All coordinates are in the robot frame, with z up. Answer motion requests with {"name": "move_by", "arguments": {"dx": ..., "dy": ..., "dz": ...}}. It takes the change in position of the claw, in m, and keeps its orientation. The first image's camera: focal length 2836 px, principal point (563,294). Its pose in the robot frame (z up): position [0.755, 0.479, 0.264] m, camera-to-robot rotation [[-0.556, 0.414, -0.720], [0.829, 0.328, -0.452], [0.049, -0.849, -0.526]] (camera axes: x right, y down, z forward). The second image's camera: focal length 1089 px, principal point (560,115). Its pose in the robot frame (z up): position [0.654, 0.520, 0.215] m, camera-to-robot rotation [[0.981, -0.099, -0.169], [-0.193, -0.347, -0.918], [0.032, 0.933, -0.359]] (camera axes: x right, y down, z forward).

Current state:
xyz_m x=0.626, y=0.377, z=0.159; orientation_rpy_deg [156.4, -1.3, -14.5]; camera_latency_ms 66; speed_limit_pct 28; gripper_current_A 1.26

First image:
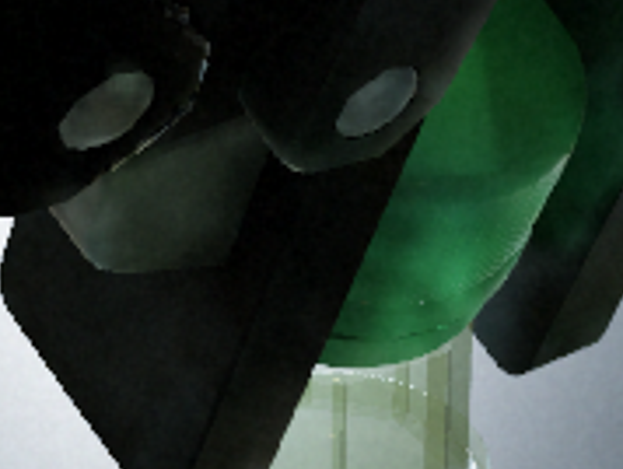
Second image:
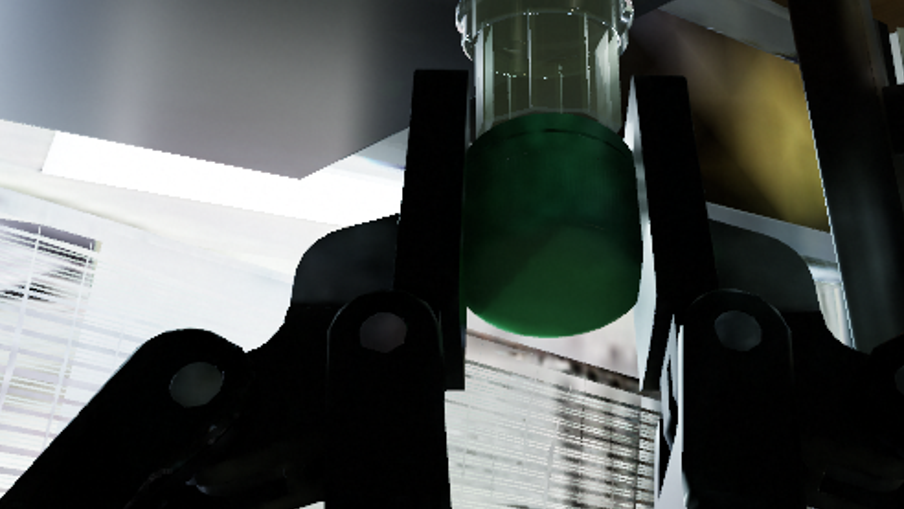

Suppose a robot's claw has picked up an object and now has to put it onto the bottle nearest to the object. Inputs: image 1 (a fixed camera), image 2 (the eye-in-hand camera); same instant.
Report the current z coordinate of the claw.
0.159 m

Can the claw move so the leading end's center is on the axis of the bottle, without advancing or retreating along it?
{"name": "move_by", "arguments": {"dx": 0.000, "dy": 0.001, "dz": 0.000}}
